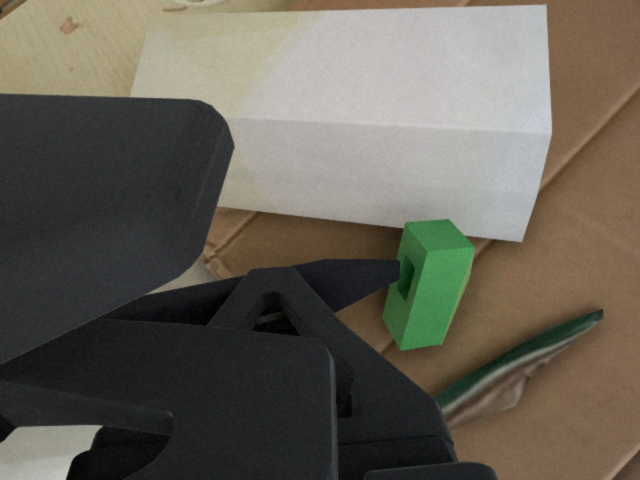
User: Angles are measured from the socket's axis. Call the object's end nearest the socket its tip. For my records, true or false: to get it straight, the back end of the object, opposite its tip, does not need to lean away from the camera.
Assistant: True
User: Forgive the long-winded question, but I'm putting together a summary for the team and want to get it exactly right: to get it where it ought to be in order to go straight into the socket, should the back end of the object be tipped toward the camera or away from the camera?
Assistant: Toward
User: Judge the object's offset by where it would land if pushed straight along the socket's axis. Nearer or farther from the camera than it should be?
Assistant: nearer
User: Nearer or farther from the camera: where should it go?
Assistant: farther
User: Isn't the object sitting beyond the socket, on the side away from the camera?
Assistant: No
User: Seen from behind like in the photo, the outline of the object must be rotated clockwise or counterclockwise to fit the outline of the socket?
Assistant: clockwise
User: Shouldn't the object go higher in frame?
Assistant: No
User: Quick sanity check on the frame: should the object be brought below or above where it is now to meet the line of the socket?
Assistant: Below
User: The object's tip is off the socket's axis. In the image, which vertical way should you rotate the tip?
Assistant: Down
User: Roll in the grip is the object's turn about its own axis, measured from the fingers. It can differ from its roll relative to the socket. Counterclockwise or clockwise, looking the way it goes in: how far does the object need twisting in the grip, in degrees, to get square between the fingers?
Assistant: clockwise, 7.3 degrees
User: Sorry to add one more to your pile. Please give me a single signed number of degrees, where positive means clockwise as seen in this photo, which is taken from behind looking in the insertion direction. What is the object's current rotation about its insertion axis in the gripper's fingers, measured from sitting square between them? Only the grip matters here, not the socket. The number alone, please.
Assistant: -7.3
